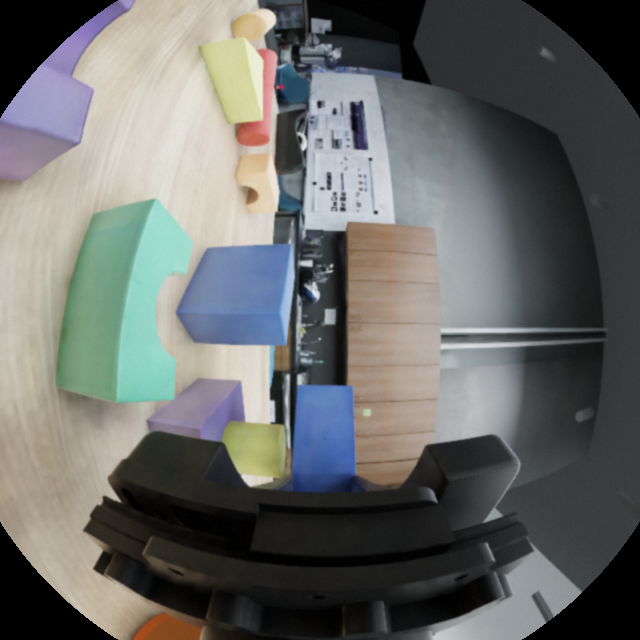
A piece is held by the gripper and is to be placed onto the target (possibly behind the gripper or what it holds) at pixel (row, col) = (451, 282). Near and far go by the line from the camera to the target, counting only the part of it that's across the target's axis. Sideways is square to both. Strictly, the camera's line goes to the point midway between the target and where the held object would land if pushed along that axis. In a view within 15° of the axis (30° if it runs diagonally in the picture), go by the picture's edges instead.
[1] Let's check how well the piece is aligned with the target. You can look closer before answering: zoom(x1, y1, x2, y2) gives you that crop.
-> zoom(230, 360, 400, 530)
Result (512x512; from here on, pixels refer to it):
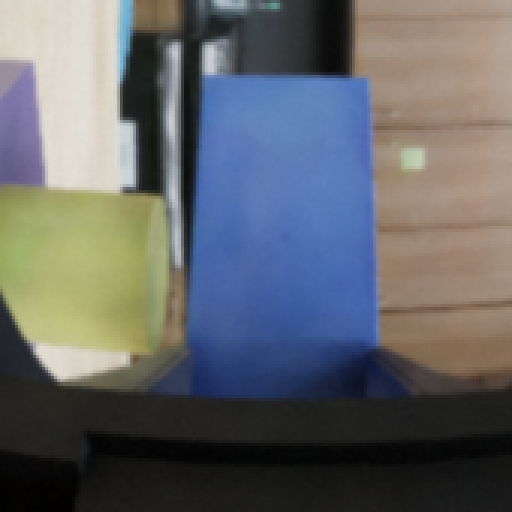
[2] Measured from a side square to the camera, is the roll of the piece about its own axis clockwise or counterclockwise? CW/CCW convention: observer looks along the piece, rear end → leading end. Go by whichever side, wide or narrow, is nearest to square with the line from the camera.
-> clockwise
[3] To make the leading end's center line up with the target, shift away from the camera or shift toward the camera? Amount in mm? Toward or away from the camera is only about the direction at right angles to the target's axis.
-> Unclear from this view: probably between 21.0 mm toward and 0.0 mm. I'd look again from closer, or from another side.
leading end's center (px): (205, 276)
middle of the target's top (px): (158, 274)
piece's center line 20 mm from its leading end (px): (289, 278)
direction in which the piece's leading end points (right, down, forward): [-1.00, -0.01, 0.02]
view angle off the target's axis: 82 deg
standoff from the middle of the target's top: 10.1 mm
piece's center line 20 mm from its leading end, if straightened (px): (289, 277)
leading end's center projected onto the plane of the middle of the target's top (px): (163, 274)
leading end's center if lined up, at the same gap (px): (202, 276)
